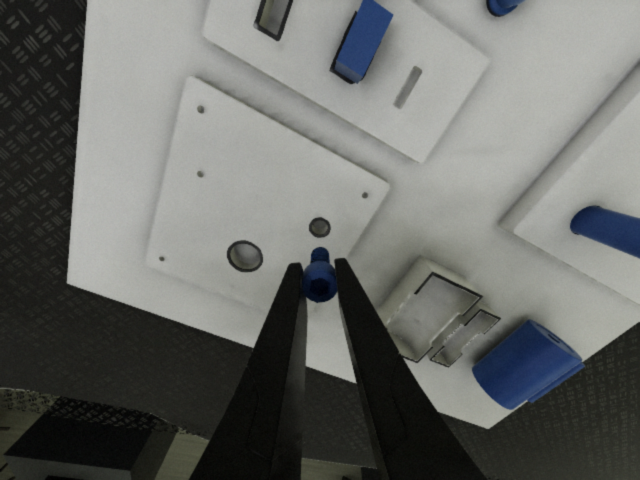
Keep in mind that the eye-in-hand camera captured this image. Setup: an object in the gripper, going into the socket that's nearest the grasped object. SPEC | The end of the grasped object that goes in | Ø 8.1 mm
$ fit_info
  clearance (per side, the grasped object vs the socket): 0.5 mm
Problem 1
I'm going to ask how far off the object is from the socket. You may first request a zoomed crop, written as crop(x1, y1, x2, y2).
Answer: crop(280, 190, 380, 290)
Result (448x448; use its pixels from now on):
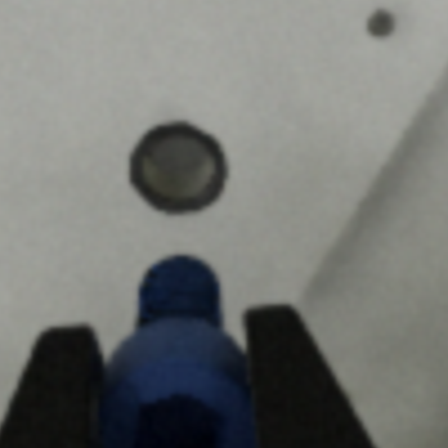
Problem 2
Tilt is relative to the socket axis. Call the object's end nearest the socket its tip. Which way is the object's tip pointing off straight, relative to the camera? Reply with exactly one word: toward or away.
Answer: away
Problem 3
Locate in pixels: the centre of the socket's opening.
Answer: (178, 169)
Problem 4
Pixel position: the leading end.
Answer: (180, 290)
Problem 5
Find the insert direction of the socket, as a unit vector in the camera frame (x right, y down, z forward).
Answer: [0.00, -0.42, 0.91]
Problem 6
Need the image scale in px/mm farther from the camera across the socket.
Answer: 7.3
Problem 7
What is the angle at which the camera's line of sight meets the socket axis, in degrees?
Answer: 22
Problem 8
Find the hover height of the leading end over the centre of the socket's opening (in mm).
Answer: 32
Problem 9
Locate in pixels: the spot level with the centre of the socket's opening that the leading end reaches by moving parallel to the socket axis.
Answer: (180, 172)
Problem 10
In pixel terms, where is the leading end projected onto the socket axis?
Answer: (177, 286)
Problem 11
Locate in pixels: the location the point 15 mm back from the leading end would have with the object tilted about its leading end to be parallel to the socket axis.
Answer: (180, 370)
